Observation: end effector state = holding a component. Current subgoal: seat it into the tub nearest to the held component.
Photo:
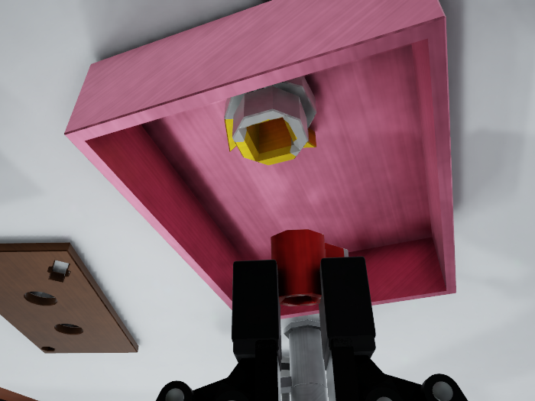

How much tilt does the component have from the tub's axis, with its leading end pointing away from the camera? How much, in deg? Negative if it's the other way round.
-14

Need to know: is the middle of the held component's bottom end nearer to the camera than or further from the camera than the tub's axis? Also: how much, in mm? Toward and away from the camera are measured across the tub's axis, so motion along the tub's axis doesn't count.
Nearer, 8.3 mm

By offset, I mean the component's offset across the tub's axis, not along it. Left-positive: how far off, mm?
-1.3 mm

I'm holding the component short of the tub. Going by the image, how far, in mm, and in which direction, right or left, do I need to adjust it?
1.3 mm, left
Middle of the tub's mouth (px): (305, 232)
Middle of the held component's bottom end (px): (311, 242)
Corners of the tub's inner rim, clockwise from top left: (82, 140), (429, 36), (447, 291), (249, 320)
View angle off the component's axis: 70°
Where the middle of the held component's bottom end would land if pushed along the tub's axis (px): (309, 212)
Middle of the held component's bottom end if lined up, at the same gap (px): (307, 261)
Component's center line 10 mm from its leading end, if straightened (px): (314, 280)
